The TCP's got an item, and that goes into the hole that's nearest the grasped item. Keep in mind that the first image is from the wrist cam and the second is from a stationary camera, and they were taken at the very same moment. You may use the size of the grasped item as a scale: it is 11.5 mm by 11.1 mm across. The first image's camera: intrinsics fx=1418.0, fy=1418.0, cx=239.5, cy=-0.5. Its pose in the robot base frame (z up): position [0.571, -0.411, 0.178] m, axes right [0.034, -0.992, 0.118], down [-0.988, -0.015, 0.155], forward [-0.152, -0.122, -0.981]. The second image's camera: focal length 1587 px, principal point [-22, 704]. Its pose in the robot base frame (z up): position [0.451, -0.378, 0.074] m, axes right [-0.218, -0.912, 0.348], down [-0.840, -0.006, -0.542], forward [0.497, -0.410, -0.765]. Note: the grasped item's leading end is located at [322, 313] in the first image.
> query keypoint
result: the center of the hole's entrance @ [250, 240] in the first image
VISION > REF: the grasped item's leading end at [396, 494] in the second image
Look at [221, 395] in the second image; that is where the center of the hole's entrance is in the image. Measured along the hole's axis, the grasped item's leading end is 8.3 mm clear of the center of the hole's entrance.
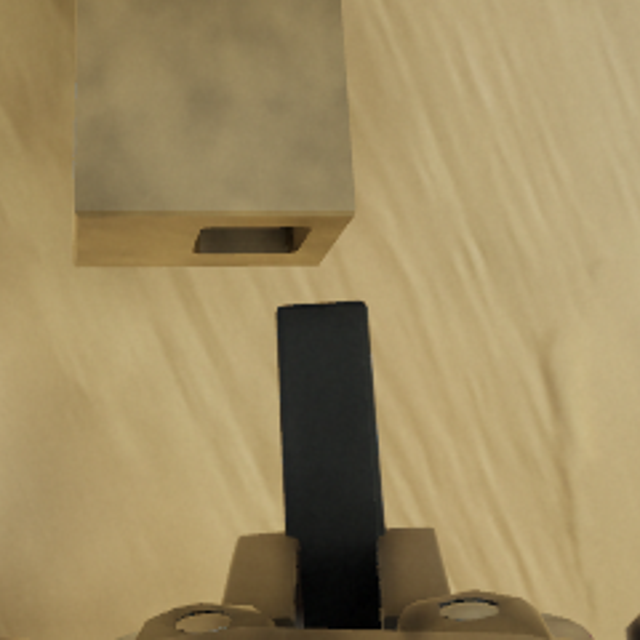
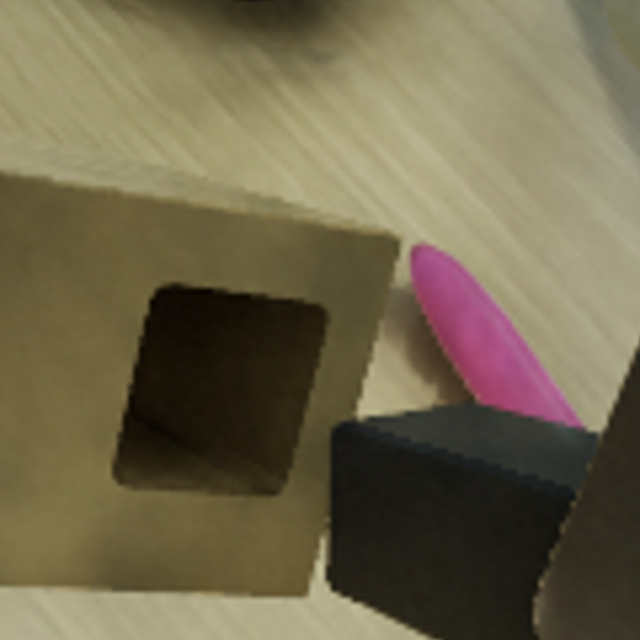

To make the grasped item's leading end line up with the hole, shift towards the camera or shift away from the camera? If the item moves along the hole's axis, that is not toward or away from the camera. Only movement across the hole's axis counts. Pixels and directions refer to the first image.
towards
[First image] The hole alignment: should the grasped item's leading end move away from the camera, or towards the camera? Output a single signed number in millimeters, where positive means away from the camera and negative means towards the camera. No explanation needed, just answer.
-4.9
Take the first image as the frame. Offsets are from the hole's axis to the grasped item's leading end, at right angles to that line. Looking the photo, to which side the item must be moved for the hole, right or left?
Left
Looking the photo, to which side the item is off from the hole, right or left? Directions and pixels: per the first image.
Right
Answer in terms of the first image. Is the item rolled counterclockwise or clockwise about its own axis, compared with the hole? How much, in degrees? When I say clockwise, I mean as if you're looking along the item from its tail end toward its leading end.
counterclockwise, 12.1 degrees
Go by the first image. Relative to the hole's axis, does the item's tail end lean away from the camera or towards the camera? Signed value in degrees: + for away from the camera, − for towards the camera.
-5.5
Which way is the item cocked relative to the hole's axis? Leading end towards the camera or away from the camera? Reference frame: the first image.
away
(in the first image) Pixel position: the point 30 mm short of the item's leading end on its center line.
[339, 572]
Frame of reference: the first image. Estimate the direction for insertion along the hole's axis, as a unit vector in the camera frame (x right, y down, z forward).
[-0.04, -0.92, 0.40]
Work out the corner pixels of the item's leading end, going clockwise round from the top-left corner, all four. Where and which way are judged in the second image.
[322, 419], [475, 396], [465, 563], [318, 592]
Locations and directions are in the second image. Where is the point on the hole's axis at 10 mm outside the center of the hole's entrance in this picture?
[305, 438]
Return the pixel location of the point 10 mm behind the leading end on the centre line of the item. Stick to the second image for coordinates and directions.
[500, 531]
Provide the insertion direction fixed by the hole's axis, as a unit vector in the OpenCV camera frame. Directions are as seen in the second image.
[-0.37, -0.41, 0.83]
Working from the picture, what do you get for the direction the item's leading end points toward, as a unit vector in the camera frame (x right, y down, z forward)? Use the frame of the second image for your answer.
[-0.37, -0.33, 0.87]
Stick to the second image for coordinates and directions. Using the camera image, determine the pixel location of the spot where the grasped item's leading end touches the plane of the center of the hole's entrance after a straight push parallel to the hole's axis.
[324, 457]
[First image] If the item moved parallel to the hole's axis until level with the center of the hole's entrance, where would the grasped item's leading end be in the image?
[319, 247]
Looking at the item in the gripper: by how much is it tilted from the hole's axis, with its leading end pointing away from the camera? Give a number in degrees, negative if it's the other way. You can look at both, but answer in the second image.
2.4
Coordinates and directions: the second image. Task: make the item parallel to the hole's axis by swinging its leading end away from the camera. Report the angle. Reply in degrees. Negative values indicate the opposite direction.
-2.4
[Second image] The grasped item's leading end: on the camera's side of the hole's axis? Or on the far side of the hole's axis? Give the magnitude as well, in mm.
far side, 9.8 mm
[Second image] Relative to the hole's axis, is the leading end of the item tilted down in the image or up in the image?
down
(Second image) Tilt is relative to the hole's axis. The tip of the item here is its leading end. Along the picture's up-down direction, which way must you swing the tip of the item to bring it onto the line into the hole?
Upward
